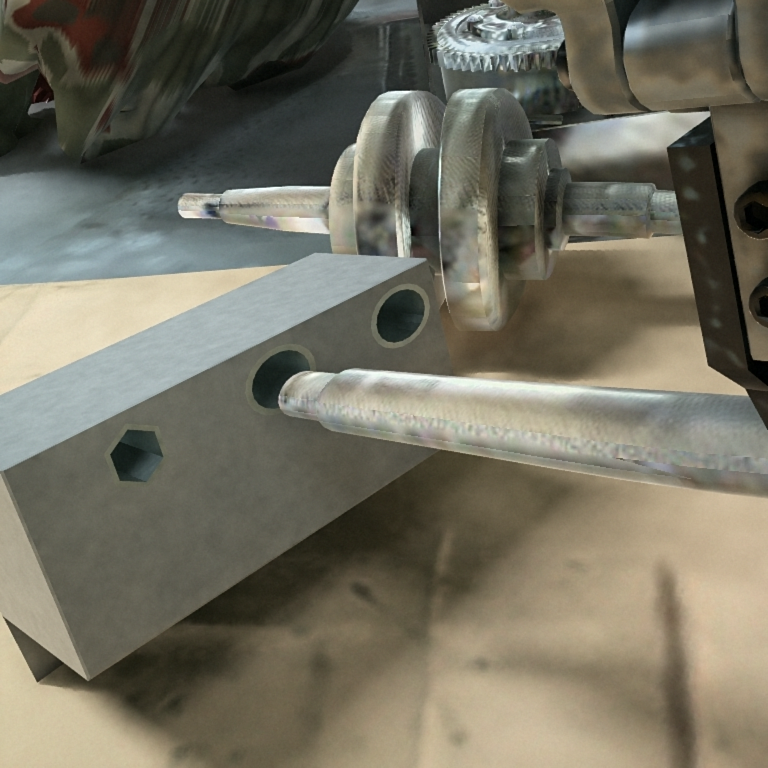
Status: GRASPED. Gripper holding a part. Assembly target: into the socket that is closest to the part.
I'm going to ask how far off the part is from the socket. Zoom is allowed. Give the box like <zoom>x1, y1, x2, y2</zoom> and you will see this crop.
<zoom>150, 200, 560, 610</zoom>
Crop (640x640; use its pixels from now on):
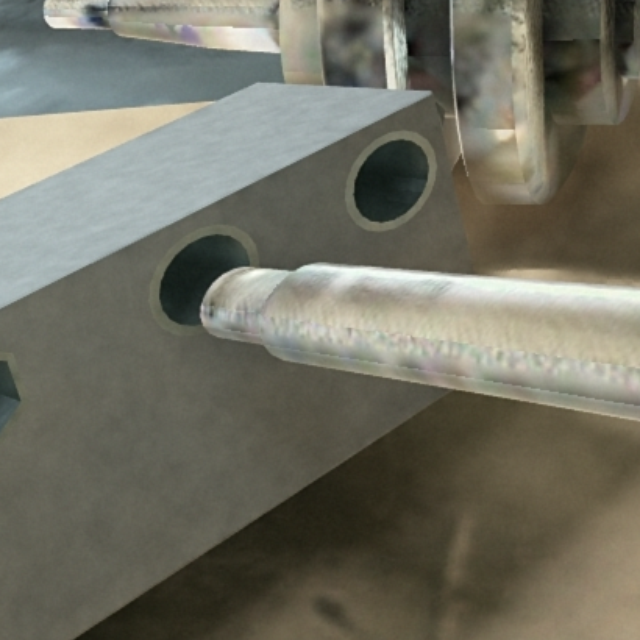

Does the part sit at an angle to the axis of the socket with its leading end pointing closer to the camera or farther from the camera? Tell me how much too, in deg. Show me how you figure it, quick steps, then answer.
Leading end at [235, 302]
50 mm back along its center line: [490, 332]
If it were straight, that would be at [494, 359]
The difference has a component of 9.0 px closer to the camera
At about 5.89 px/mm, that's 9.0 / 5.89 = 1.5 mm
Its rear end leans asin(1.5 / 50) = 2° that way, so its leading end points farther from the camera
So: 2° farther

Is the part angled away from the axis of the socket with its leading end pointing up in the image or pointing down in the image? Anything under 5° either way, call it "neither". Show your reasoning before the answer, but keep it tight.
Leading end at [235, 302]
50 mm back along its center line: [490, 332]
If it were straight, that would be at [494, 359]
The difference has a component of 25.4 px up in the image
At about 8.64 px/mm, that's 25.4 / 8.64 = 2.9 mm
Its rear end leans asin(2.9 / 50) = 3° that way, so its leading end points down in the image
So: neither

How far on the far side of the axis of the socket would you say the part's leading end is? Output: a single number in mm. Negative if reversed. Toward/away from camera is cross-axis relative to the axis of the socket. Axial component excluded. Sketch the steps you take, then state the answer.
Leading end at [235, 302], socket at [205, 279]
Gap along the axis ≈ 16.6 mm
Pushed straight in, it lands at [167, 287]
Its miss has a component of 35.3 px closer to the camera
Scale that way ≈ 5.49 px/mm
Offset = 35.3 / 5.49 = 6.4 mm
So: -6.4

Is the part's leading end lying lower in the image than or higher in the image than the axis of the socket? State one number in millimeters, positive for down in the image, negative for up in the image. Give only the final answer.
+2.2

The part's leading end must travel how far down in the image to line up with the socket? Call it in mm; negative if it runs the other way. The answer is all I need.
-2.2

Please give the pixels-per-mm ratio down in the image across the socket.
6.7

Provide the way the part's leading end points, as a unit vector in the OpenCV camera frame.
[-0.65, -0.06, 0.76]
